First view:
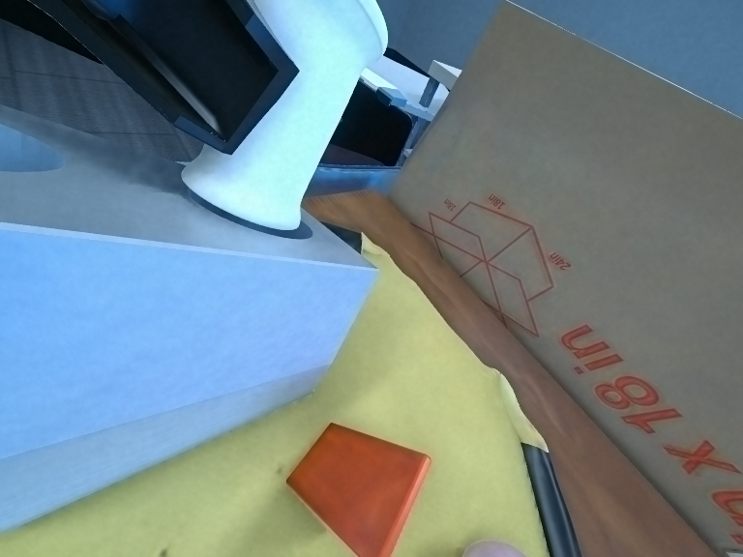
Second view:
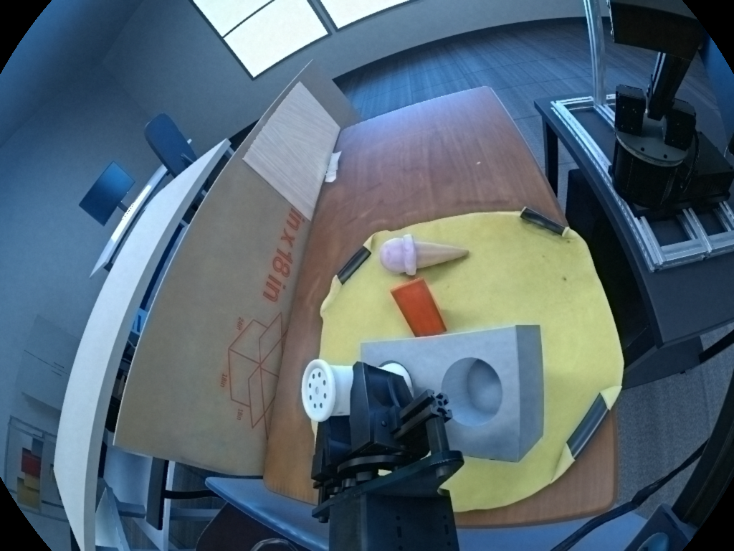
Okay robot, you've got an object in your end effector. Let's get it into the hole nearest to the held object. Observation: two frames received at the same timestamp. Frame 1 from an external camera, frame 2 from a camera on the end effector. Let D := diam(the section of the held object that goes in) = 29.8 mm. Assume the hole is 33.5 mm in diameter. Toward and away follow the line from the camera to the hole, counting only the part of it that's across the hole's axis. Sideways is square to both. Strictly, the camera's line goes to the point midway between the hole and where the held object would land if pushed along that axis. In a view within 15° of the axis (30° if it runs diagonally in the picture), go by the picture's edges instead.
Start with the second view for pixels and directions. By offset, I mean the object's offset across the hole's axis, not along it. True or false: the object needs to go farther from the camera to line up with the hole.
True
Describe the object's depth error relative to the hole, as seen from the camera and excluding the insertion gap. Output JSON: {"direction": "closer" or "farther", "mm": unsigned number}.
{"direction": "closer", "mm": 4}
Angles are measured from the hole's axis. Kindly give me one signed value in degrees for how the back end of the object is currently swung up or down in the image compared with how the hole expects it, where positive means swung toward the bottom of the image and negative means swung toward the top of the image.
-5°
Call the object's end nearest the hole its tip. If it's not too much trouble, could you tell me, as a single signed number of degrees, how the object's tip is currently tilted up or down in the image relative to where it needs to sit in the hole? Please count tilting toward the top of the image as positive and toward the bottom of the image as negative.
-5°
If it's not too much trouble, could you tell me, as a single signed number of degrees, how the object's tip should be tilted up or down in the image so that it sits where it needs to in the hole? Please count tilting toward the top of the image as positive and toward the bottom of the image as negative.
+5°
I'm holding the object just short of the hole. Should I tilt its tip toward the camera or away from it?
Away from the camera.
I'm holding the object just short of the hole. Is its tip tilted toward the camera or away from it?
Toward the camera.
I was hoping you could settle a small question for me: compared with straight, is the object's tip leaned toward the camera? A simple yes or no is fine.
Yes
